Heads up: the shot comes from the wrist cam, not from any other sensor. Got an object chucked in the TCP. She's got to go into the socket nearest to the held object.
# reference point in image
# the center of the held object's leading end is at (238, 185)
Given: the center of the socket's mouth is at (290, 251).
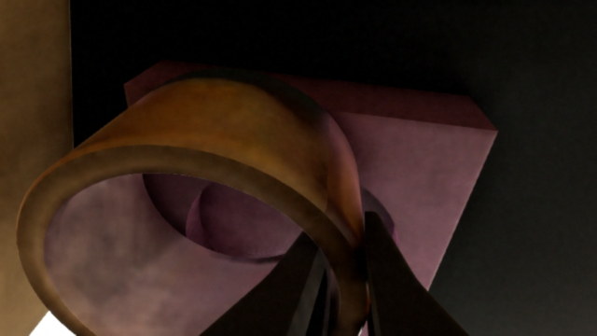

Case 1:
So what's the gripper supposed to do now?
Move the object 25.0 mm right and 26.6 mm farther from the camera. Then push it straight in.
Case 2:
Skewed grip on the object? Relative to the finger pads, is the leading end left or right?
Left
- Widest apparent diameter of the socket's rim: 214 px
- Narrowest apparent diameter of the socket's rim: 155 px
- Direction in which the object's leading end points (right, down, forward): [0.09, -0.52, 0.85]
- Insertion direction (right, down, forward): [0.10, -0.53, 0.84]
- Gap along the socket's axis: 1.4 mm
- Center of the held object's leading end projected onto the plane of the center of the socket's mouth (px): (239, 183)
